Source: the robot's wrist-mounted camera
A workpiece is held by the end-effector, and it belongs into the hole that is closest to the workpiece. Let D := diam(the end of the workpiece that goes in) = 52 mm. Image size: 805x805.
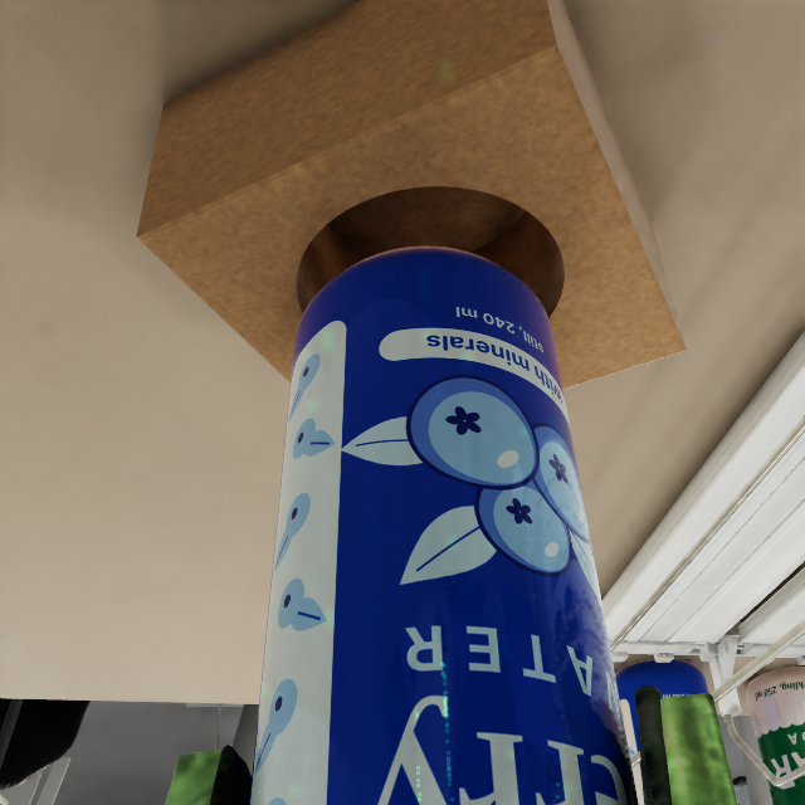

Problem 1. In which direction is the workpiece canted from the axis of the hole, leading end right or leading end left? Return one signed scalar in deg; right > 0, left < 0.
+1
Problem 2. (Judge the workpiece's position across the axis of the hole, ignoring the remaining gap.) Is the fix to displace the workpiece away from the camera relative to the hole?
No
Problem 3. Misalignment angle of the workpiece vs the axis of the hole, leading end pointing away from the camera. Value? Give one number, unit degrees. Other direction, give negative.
+6
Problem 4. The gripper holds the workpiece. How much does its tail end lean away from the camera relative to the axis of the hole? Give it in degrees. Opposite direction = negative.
-6
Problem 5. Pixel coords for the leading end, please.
(422, 334)
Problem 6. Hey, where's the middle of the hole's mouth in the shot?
(430, 290)
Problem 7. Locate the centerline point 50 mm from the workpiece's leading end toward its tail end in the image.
(430, 538)
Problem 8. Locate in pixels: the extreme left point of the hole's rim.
(297, 298)
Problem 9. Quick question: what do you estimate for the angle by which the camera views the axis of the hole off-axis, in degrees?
47°
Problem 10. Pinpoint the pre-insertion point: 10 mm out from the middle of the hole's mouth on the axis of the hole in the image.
(432, 327)
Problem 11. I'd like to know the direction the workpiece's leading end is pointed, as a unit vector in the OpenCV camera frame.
[-0.01, -0.74, 0.67]
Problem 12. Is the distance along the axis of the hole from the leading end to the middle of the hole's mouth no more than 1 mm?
No
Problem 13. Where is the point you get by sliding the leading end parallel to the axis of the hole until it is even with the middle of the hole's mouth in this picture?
(421, 303)
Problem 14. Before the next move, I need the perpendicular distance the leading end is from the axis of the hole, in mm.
4.5 mm
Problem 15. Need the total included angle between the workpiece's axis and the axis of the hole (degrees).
7°
